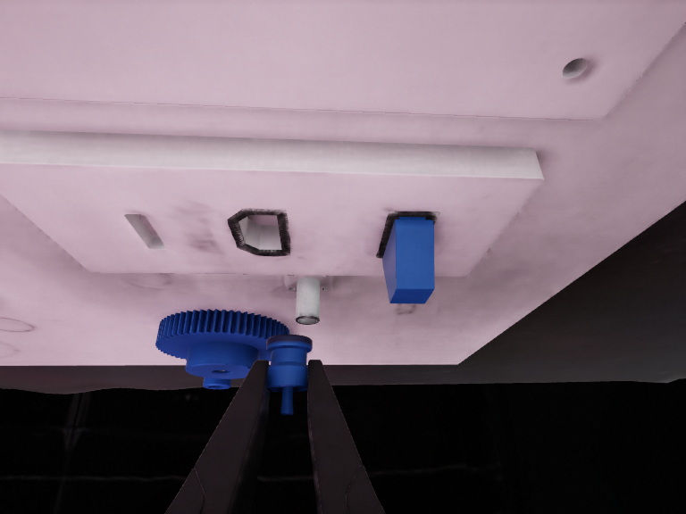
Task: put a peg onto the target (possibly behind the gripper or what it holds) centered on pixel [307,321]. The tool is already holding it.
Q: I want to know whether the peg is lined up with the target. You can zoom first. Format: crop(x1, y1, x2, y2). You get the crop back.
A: crop(200, 280, 390, 470)
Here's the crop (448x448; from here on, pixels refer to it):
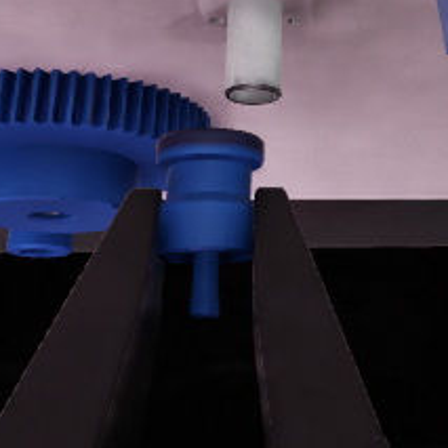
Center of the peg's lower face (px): (211,140)
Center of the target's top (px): (252,96)
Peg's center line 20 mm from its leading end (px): (204,299)
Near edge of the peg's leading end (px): (210,126)
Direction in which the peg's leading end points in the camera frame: [-0.02, -0.90, 0.43]
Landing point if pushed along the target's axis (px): (214,75)
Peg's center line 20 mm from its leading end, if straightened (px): (203,298)
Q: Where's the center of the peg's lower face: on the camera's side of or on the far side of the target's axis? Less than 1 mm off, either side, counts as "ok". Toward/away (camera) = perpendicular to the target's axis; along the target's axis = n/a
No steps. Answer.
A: Camera's side
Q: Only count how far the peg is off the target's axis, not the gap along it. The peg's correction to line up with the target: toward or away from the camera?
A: Away
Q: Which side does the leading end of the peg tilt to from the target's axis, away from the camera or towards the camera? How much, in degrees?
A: Towards, 2°
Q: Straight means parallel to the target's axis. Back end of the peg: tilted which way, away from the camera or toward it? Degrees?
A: Away from the camera, 2°
